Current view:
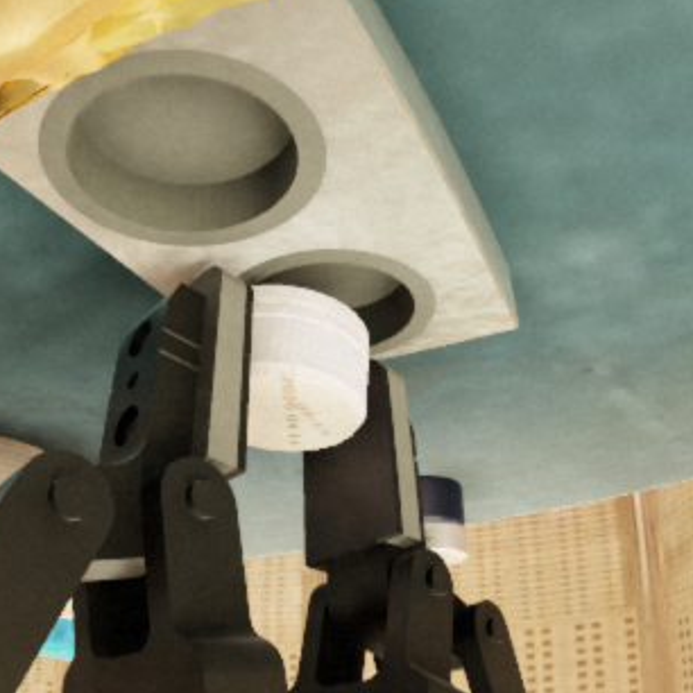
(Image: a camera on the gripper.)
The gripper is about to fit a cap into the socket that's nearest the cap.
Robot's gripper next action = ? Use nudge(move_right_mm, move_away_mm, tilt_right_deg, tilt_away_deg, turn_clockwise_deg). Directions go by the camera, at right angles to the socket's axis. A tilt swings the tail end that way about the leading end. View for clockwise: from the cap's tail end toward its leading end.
nudge(8.9, 0.2, 5, 4, 0)
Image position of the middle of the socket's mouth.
(328, 312)
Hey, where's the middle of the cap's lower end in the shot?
(282, 336)
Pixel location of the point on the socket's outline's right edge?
(414, 312)
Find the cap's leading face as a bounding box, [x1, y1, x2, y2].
[196, 284, 368, 379]
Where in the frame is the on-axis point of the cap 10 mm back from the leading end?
(276, 382)
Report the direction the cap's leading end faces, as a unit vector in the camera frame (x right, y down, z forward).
[0.13, -0.86, 0.49]
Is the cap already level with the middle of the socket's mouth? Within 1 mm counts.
No
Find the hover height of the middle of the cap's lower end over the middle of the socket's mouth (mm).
5.3
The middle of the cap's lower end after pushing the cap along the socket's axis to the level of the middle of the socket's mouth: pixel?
(282, 312)
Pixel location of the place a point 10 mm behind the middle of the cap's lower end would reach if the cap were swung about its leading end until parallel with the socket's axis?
(281, 384)
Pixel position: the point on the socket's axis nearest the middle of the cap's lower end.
(328, 336)
